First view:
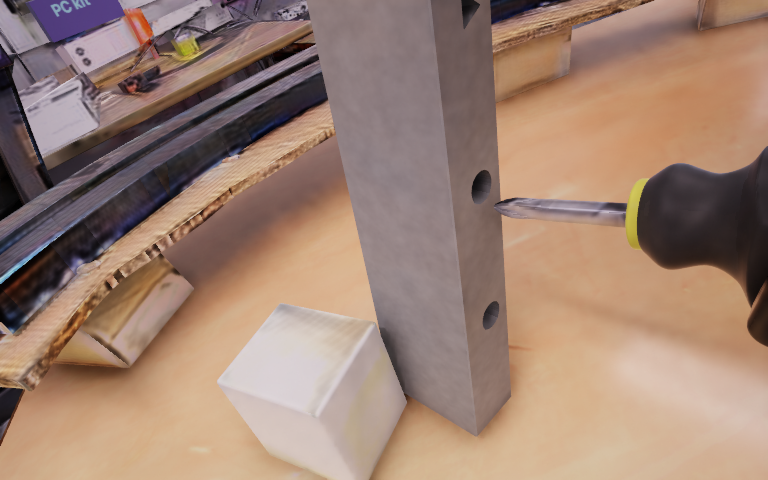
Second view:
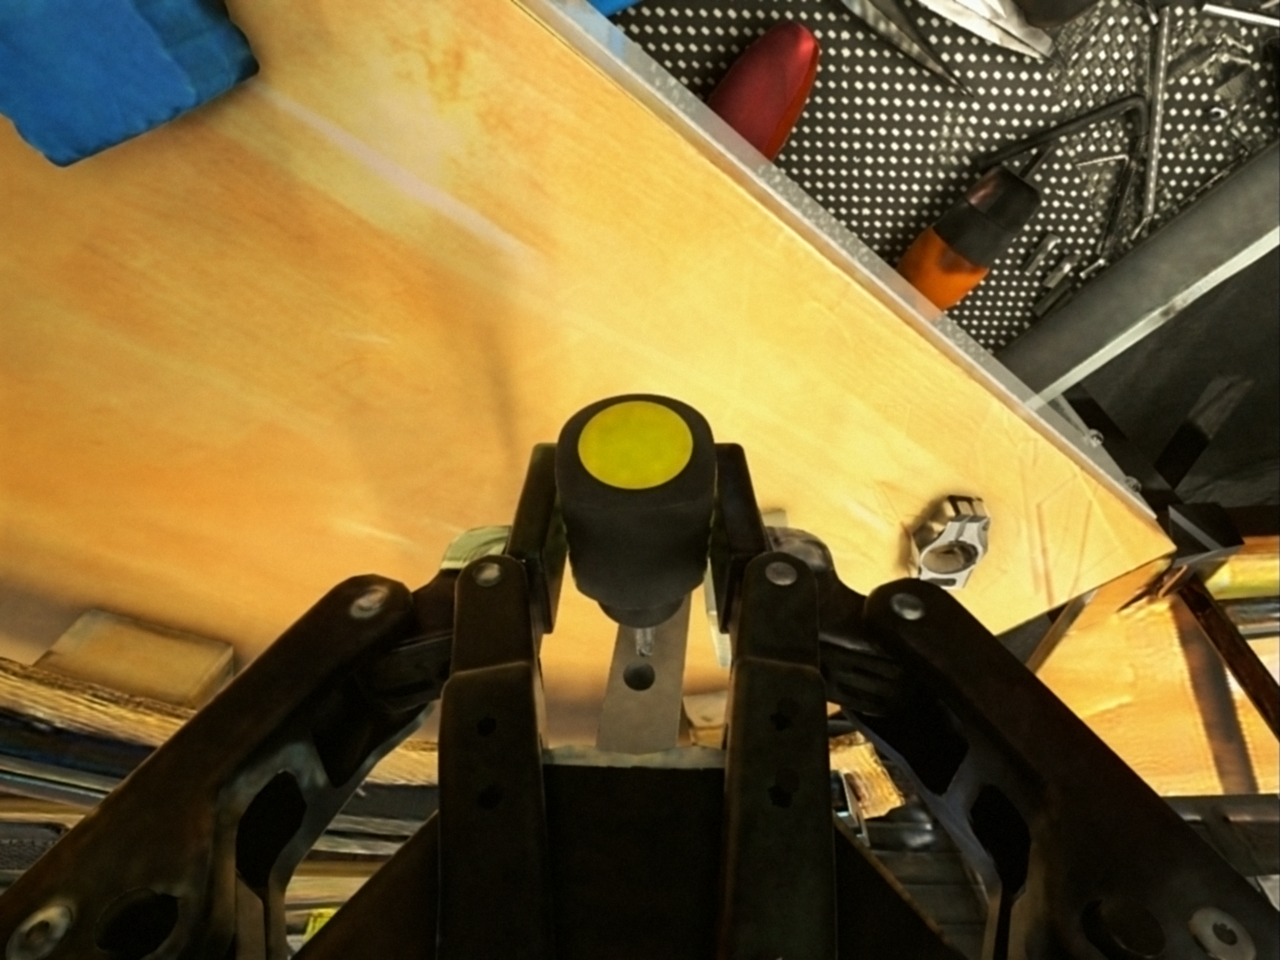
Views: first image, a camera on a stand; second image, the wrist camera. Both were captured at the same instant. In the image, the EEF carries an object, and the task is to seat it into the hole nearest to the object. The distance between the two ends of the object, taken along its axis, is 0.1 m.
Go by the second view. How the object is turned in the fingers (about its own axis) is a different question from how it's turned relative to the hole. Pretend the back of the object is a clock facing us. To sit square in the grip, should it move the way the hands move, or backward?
It should move backward, 8°.
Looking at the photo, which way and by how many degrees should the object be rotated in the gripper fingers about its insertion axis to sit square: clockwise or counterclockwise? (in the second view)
counterclockwise, 8°
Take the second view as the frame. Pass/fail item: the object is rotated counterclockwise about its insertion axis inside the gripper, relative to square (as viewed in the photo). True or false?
False
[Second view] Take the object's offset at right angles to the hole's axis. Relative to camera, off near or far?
Far
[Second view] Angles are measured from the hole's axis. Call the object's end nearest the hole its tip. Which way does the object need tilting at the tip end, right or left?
Left
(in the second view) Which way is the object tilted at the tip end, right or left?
Right
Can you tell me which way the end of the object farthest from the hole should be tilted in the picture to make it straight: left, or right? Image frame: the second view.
Right
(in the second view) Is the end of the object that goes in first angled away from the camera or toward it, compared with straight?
away
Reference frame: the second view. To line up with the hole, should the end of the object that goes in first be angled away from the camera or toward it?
toward
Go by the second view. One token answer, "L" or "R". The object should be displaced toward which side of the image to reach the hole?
L
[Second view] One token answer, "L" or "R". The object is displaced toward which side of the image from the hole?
R
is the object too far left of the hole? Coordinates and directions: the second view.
no
